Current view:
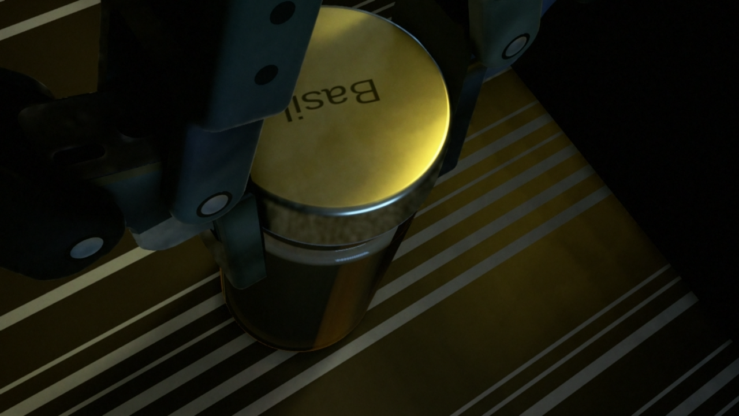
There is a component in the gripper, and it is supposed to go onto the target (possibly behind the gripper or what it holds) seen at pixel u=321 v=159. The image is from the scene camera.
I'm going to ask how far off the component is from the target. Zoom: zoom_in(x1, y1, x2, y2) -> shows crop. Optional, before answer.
zoom_in(140, 0, 530, 390)
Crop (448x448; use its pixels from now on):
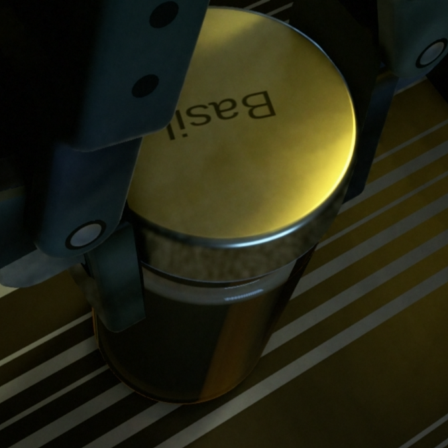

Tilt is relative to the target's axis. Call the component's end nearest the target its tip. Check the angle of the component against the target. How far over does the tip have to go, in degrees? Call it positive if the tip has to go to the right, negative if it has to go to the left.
-4°

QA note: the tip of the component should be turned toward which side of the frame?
Left

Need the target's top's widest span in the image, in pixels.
242 px

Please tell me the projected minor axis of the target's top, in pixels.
212 px

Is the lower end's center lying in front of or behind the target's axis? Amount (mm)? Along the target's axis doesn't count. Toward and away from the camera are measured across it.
0 mm

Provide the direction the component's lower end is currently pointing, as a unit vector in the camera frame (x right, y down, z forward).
[-0.08, 0.43, 0.90]

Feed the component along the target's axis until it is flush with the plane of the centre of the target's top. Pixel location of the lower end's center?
(211, 185)

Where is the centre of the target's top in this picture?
(209, 183)

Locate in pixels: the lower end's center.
(216, 161)

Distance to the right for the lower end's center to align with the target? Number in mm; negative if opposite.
0

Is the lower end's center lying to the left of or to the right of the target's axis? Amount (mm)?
0 mm

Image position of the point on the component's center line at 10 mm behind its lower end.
(218, 128)
